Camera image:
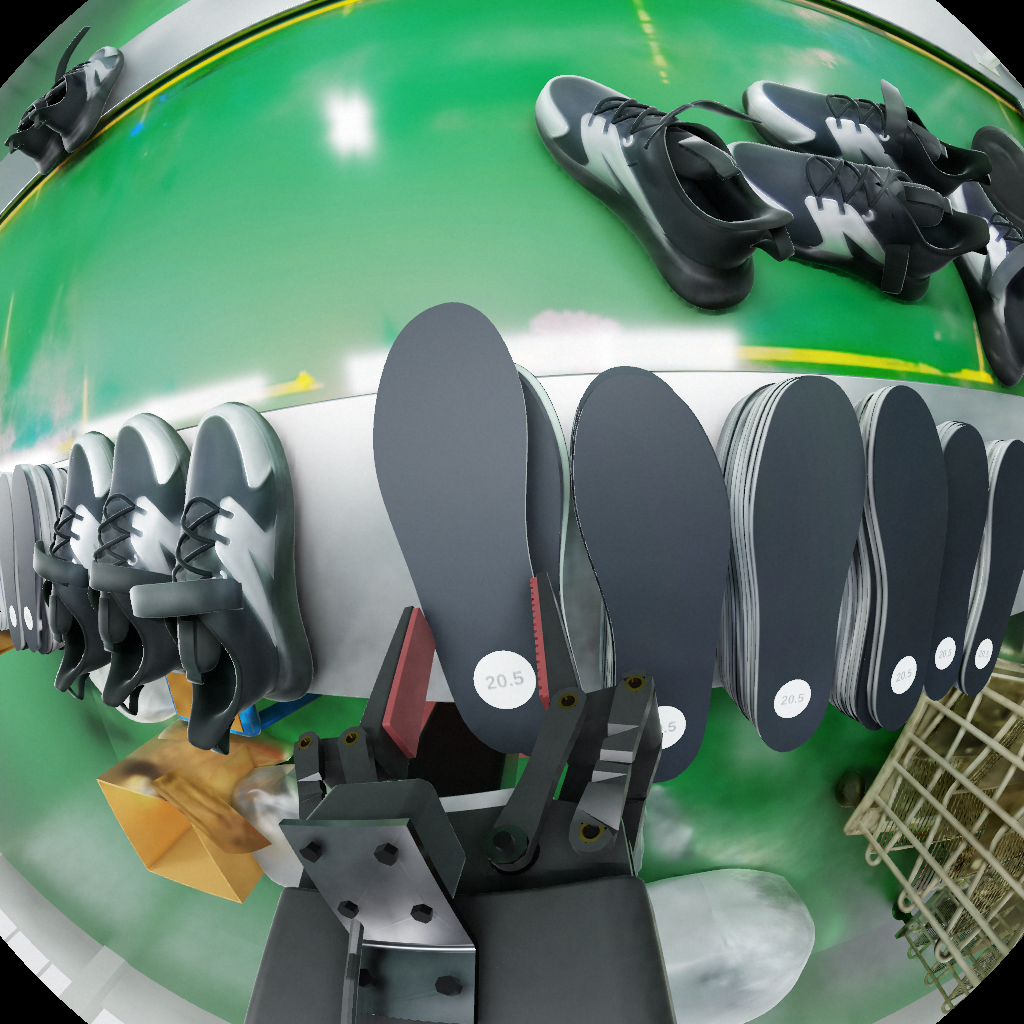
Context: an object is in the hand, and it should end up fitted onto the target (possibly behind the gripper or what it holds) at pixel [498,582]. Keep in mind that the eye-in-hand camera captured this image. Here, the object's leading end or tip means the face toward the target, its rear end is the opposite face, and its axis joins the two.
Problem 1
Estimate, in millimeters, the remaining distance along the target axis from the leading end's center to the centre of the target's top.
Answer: 18.8 mm
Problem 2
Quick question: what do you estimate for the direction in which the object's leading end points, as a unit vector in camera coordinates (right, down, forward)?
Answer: [0.12, 0.02, 0.99]
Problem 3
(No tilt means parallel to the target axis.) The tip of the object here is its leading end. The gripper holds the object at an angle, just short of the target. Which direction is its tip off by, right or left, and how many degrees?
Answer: Right, 2 degrees
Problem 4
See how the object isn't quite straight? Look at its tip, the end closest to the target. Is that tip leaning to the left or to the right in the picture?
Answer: Right
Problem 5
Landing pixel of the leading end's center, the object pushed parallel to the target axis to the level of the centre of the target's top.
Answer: [467, 523]
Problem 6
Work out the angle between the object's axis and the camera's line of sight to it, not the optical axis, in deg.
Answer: 14°
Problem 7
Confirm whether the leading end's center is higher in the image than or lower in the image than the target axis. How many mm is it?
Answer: Higher, 30.1 mm
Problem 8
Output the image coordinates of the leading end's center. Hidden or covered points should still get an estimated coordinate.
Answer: [460, 529]
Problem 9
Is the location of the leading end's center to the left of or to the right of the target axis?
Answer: Left
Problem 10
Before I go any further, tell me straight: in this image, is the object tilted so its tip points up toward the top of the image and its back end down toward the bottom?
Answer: No
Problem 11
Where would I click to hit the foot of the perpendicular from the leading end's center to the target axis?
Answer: [494, 592]
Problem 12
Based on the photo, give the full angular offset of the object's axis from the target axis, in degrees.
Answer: 8°
